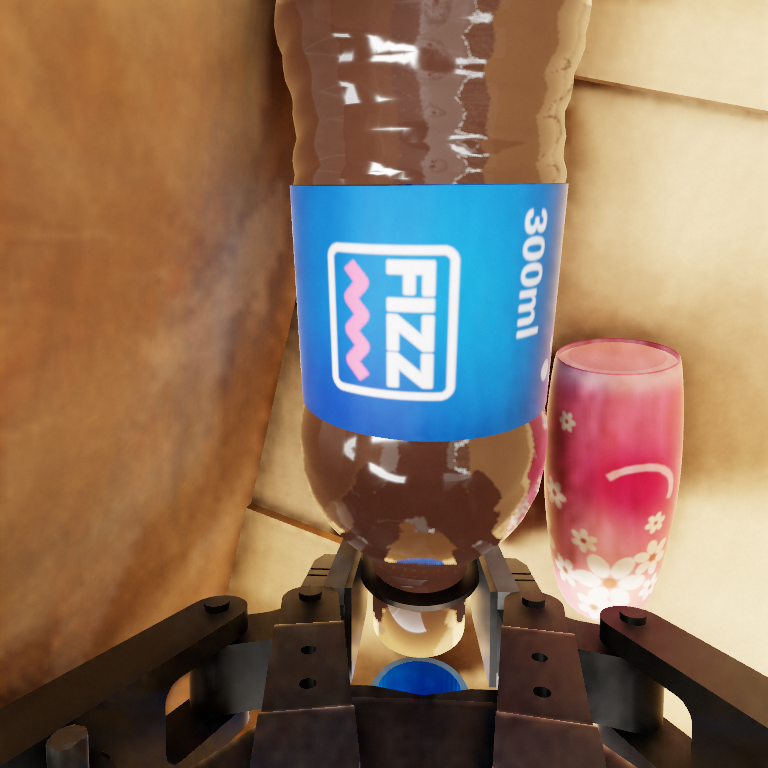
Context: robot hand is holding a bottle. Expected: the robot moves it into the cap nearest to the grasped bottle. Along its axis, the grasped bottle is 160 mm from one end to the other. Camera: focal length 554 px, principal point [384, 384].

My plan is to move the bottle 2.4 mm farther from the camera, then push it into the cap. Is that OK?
Not yet. Swing the bottle's back end 3° farther from the camera, pivoting on its leading end. Then make that move, and slide it straight in.
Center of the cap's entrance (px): [419, 695]
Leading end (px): [418, 621]
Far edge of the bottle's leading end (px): [418, 589]
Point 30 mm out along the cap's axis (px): [419, 611]
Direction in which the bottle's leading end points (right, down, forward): [0.01, 0.94, 0.35]
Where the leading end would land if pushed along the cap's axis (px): [418, 701]
